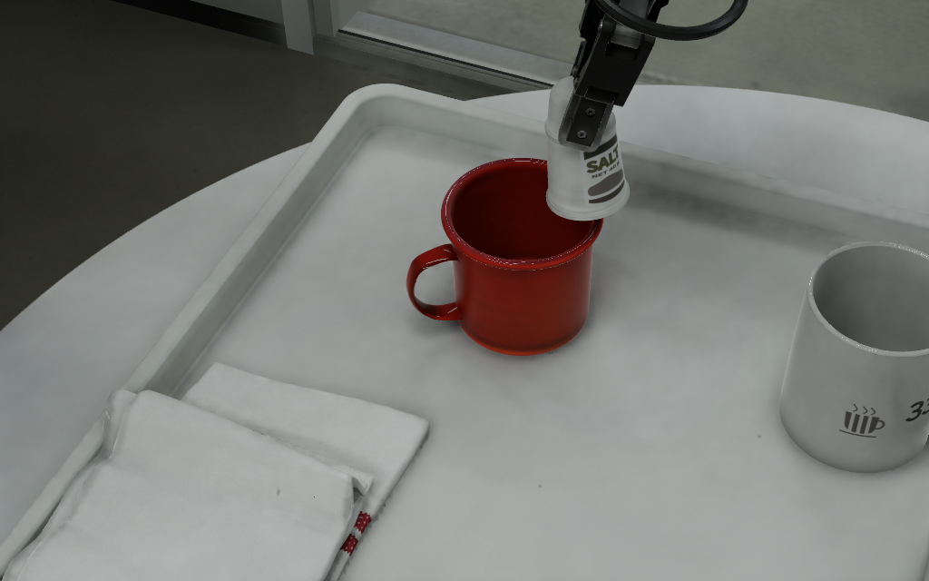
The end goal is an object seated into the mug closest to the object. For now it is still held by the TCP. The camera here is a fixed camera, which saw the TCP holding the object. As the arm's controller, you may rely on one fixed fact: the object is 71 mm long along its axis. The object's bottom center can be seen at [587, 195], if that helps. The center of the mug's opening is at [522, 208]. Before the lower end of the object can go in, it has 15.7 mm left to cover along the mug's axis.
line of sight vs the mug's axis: 48.1°
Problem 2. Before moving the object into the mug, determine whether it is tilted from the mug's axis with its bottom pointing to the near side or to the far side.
near side
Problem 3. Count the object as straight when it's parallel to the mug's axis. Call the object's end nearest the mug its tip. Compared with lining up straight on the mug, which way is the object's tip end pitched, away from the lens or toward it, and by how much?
Toward the lens, 5.0°
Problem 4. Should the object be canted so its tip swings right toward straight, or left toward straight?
Left
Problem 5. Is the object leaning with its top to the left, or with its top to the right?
Top to the left
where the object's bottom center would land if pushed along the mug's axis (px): [586, 217]
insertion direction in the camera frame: [0.03, 0.70, 0.71]
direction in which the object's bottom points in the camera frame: [0.14, 0.76, 0.63]
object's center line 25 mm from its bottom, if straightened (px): [589, 160]
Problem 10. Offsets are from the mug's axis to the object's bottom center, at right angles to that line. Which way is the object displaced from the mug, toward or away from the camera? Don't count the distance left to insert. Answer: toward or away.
toward
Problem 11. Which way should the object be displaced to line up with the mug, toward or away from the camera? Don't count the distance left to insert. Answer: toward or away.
away
